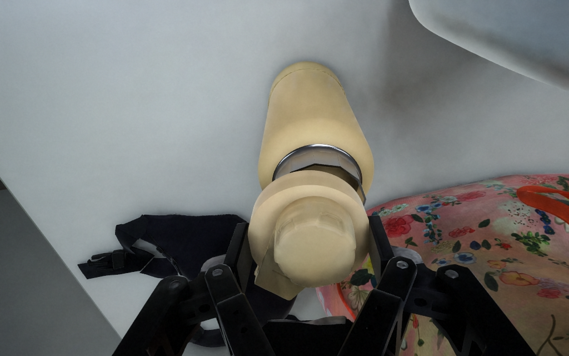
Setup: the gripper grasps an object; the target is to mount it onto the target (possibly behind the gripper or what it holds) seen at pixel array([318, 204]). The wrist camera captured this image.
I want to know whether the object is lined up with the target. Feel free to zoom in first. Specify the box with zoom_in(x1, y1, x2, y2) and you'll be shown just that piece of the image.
zoom_in(180, 80, 420, 320)
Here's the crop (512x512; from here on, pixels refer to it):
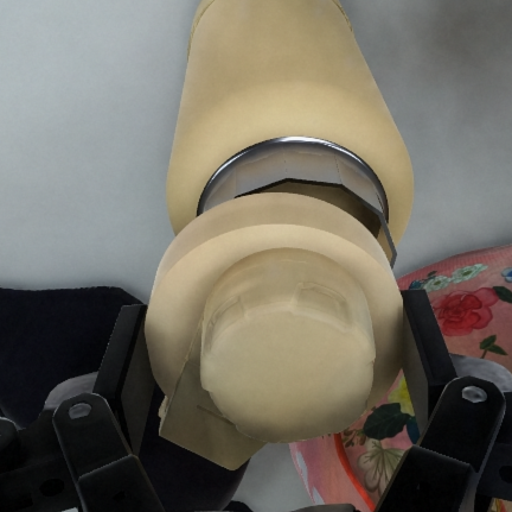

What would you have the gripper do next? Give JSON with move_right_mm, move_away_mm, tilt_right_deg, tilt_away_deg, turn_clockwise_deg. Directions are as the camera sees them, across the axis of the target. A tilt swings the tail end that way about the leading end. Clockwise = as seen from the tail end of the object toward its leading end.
{"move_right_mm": 8.1, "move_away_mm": 3.5, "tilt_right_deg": 0, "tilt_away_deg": 6, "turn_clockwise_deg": 0}
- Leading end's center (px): (272,302)
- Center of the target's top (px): (296,264)
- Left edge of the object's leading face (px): (153,311)
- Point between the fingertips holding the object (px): (274,312)
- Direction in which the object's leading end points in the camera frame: [0.04, -0.42, 0.91]

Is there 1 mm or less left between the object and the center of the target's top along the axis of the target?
No
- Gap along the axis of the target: 22.1 mm
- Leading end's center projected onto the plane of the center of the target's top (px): (269,257)
